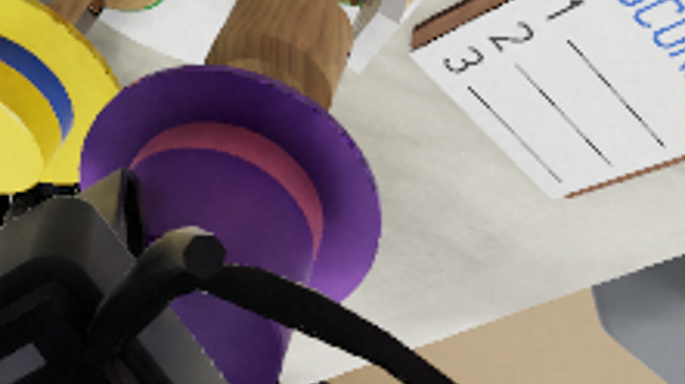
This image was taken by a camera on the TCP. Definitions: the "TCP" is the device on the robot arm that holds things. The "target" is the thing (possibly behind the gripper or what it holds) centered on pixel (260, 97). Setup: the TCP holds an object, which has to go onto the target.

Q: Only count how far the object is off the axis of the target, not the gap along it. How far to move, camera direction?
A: 3.5 mm away from the camera.
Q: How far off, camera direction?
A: 3.5 mm too close to the camera.
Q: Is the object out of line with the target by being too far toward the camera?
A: Yes
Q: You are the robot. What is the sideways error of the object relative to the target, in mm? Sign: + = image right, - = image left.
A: +3.2 mm
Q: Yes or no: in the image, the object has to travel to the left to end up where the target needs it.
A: Yes
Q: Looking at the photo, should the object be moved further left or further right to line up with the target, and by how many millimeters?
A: Further left, 3.2 mm
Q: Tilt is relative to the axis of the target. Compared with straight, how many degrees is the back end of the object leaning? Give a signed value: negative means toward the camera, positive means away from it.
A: -14.5°
